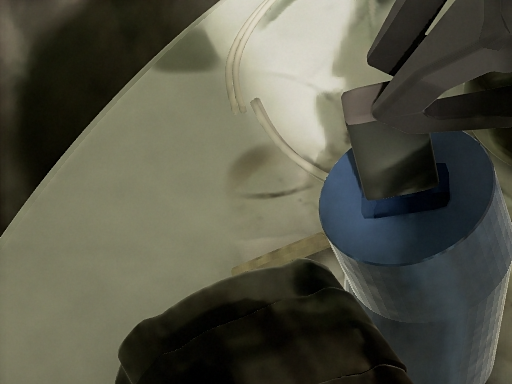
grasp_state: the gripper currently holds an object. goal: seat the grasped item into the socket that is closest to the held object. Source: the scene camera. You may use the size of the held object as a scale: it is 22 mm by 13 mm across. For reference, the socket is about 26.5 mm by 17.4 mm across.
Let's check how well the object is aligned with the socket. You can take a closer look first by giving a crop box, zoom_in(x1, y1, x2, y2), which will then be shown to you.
zoom_in(310, 80, 490, 260)
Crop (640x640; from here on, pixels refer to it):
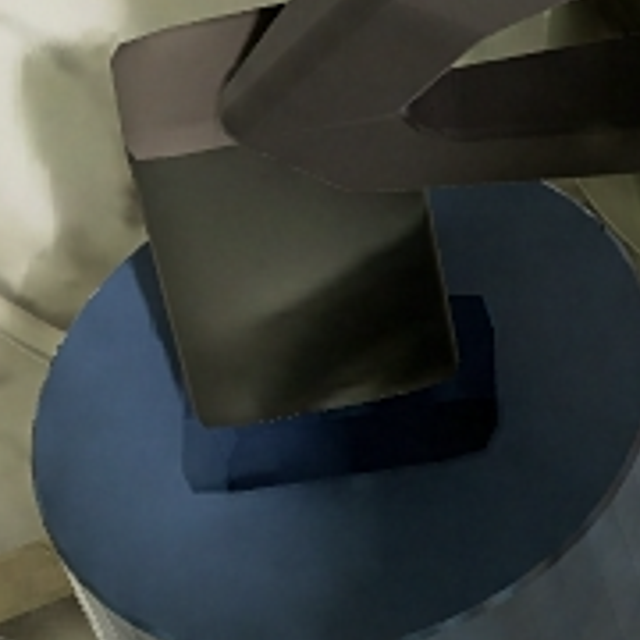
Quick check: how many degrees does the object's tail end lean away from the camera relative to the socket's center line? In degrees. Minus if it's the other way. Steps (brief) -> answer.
If it were straight, the object would be seen about 41° from end-on
It's seen about 39° from end-on
Its tail end leans 41 - 39 = 2° towards the camera, so its leading end points away from the camera
Answer: -2
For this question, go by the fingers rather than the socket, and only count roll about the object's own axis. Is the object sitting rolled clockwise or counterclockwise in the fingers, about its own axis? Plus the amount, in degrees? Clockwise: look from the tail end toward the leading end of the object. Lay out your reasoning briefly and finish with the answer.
Across its leading end, its midline runs from (188, 383) to (453, 329)
Square in the fingers, that would run from (187, 363) to (454, 349)
So it's rolled about 11° counterclockwise
Answer: 11° counterclockwise
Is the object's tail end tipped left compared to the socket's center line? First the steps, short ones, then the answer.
Leading end at (320, 356)
20 mm back along its center line: (285, 201)
If it were straight, that would be at (259, 202)
The difference has a component of 25.2 px right
At about 12.72 px/mm, that's 25.2 / 12.72 = 2.0 mm
Its tail end leans asin(2.0 / 20) = 6° that way, so its leading end points left
Answer: no
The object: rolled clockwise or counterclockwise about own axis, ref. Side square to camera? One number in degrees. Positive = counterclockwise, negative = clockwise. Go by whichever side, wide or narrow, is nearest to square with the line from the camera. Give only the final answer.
-1
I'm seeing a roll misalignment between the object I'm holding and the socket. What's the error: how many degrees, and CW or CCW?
8° CCW
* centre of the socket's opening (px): (337, 393)
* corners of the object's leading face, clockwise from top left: (178, 323), (440, 269), (466, 390), (199, 444)
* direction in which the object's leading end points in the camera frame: [0.22, 0.61, 0.76]
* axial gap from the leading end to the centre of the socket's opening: 4.9 mm
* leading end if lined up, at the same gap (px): (323, 357)
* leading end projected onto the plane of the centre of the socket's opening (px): (334, 392)
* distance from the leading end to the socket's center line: 0.3 mm
